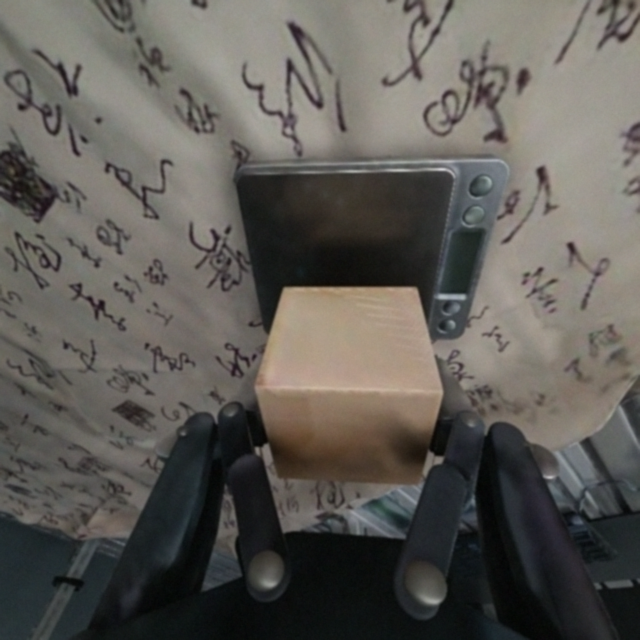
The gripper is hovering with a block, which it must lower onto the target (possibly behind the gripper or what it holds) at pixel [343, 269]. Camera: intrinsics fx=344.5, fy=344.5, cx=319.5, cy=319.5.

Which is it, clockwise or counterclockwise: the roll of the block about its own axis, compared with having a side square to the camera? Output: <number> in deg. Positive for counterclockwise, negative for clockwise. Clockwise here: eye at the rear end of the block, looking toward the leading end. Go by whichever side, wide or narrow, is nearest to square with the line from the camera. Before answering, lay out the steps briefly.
Across its leading end, its midline runs from [290, 335] to [409, 337]
Square to the camera, that would run from [289, 334] to [409, 337]
So it's rolled about 1° counterclockwise
Answer: 1
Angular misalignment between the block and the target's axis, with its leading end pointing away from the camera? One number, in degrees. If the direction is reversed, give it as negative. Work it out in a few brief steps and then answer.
Leading end at [349, 336]
50 mm back along its center line: [347, 421]
If it were straight, that would be at [346, 422]
The difference has a component of 0.8 px towards the camera
At about 1.53 px/mm, that's 0.8 / 1.53 = 0.5 mm
Its rear end leans asin(0.5 / 50) = 1° that way, so its leading end points away from the camera
Answer: 1
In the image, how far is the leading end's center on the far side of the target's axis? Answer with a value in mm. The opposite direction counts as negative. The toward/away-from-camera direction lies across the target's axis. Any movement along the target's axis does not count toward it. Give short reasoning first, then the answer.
Leading end at [349, 336], target at [343, 269]
Gap along the axis ≈ 31.7 mm
Pushed straight on, it lands at [350, 299]
Its miss has a component of 29.6 px away from the camera
Scale that way ≈ 1.52 px/mm
Offset = 29.6 / 1.52 = 19.5 mm
Answer: 19.5
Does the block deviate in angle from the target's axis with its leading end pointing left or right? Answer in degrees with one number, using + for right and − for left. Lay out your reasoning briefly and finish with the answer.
Leading end at [349, 336]
50 mm back along its center line: [347, 421]
If it were straight, that would be at [346, 422]
The difference has a component of 1.0 px right
At about 2.6 px/mm, that's 1.0 / 2.6 = 0.4 mm
Its rear end leans asin(0.4 / 50) = 0° that way
Answer: 0
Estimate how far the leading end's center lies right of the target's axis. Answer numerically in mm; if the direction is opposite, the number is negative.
4.8
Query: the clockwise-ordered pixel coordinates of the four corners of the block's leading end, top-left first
[283, 286], [417, 286], [404, 377], [295, 375]
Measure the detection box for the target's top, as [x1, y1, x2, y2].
[232, 167, 459, 341]
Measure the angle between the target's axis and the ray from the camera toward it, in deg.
31°
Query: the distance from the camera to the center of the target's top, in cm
18.7 cm
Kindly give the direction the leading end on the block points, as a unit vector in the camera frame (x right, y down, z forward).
[0.08, -0.62, 0.78]
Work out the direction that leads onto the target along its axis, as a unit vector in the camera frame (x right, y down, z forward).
[0.09, -0.63, 0.77]
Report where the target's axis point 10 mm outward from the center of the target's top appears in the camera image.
[342, 279]
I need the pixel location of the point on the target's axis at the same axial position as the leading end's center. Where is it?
[340, 304]
